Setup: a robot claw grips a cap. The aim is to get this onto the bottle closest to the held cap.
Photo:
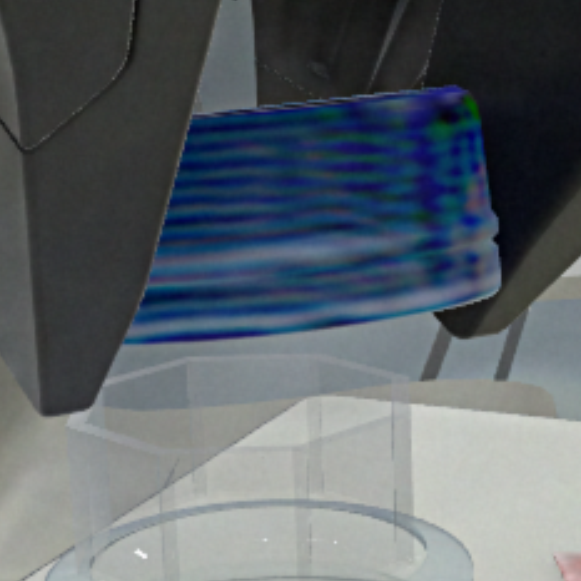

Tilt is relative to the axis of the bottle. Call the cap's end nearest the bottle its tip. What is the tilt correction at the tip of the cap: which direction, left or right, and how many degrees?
Left, 4°

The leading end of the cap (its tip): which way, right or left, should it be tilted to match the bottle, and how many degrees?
Left, 4°

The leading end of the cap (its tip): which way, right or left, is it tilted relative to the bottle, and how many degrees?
Right, 4°

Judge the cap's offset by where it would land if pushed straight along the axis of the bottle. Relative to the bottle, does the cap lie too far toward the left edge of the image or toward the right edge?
It lies too far toward the right edge.

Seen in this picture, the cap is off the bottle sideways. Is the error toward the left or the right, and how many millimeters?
Toward the right, 4.0 mm

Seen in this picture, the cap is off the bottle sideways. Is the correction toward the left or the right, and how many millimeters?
Toward the left, 4.0 mm

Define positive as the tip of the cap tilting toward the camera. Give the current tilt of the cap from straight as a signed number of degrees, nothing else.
9

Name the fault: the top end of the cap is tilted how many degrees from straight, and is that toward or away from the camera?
9 degrees away from the camera
